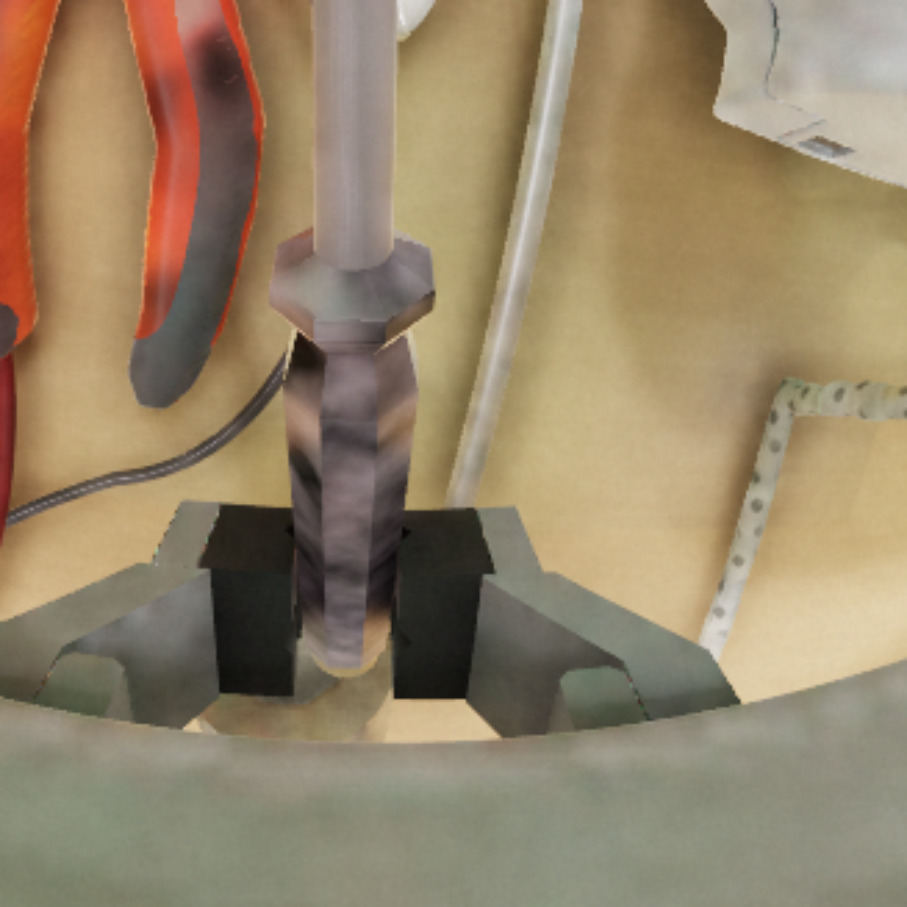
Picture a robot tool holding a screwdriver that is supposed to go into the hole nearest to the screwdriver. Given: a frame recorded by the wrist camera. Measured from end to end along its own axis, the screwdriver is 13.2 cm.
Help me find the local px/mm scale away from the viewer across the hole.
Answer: 5.6
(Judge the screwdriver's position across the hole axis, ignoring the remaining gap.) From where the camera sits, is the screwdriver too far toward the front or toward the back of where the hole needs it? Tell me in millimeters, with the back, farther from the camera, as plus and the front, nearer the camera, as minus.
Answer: -1.4 mm
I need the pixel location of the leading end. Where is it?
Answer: (345, 649)
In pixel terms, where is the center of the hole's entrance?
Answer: (287, 657)
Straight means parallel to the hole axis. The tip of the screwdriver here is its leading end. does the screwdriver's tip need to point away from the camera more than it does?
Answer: no
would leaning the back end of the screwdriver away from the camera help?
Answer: yes
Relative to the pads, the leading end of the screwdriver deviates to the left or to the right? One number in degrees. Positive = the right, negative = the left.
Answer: 0
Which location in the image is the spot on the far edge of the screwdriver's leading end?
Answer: (342, 620)
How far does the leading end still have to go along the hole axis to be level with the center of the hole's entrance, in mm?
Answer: 4.6 mm
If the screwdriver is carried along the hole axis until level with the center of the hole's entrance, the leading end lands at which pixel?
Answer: (345, 662)
